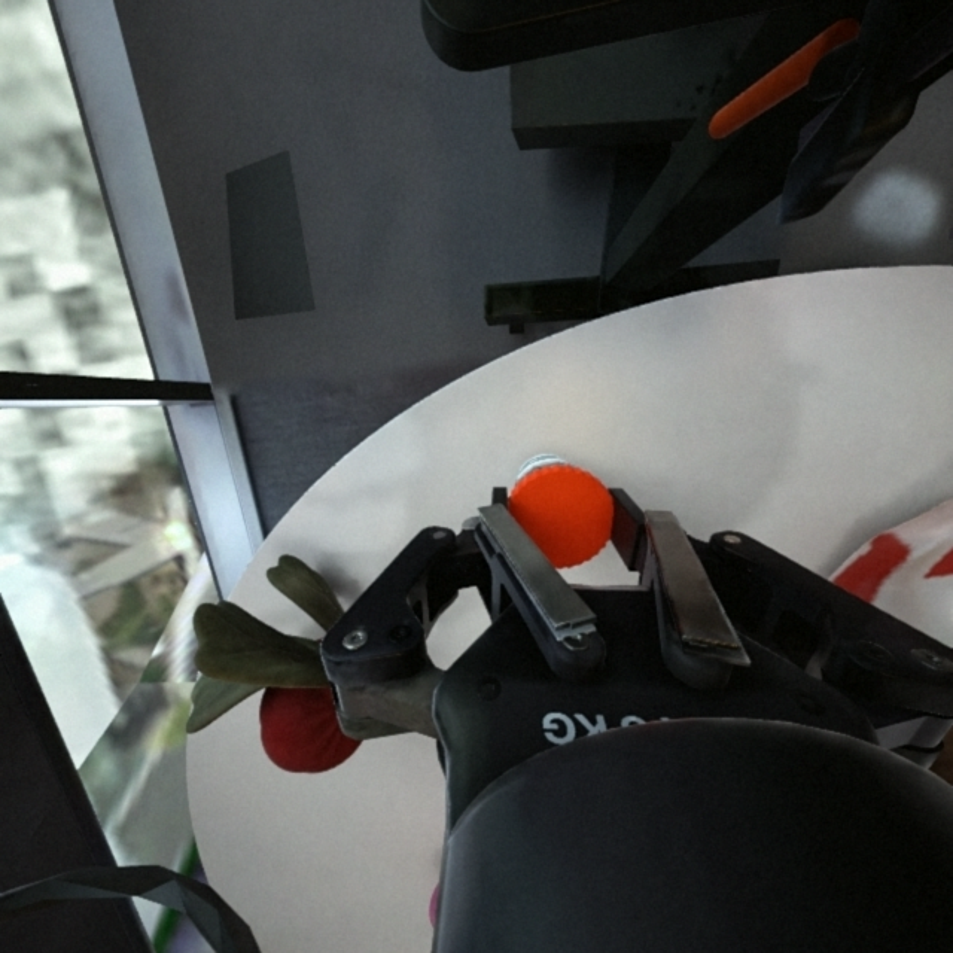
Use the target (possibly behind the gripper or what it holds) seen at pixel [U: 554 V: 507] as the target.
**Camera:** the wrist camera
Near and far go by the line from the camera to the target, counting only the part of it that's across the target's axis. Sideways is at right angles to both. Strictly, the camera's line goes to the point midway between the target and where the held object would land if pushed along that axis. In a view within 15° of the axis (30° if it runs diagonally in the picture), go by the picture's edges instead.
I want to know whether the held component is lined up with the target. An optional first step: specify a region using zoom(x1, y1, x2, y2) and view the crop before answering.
zoom(460, 420, 620, 580)
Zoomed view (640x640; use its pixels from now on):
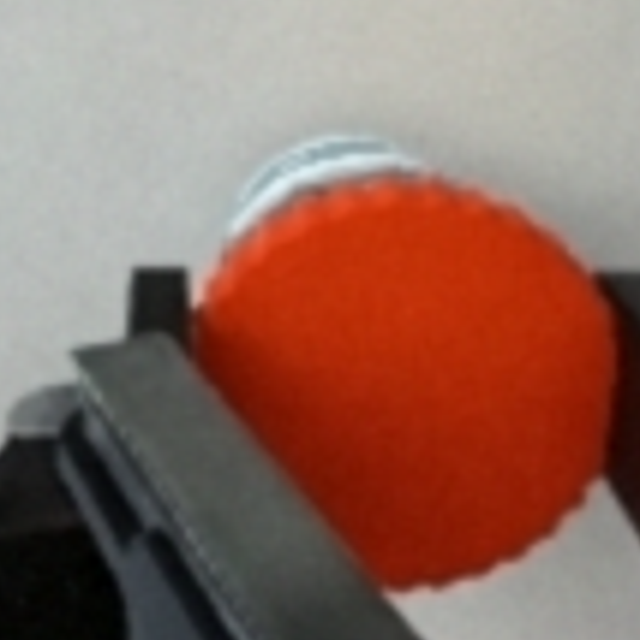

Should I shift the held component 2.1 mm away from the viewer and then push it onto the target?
No. That move goes the wrong way. Tilt the held component's rear end 6 degrees toward the viewer, pivoting on its leading end. Move the held component 2.1 mm toward the viewer. Then push it straight on.
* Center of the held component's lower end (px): [389, 379]
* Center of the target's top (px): [378, 346]
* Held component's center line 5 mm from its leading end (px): [396, 396]
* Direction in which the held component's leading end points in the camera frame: [0.05, -0.31, 0.95]
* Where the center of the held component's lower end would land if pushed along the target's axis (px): [383, 361]
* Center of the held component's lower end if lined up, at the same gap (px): [384, 363]
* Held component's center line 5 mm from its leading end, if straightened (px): [393, 393]
